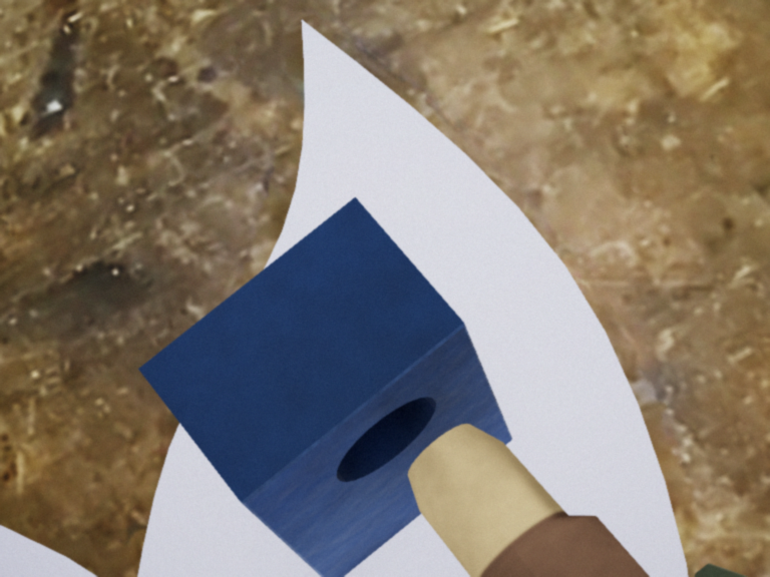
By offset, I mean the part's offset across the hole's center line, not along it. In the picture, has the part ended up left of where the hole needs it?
No
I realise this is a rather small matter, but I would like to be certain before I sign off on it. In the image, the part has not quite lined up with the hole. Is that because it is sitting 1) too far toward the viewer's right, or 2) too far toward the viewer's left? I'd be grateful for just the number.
1
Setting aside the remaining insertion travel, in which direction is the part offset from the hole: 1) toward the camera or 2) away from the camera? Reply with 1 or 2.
1
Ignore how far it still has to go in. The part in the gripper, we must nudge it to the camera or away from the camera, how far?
Away from the camera, 5.1 mm.
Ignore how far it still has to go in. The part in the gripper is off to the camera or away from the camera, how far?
To the camera, 5.1 mm.
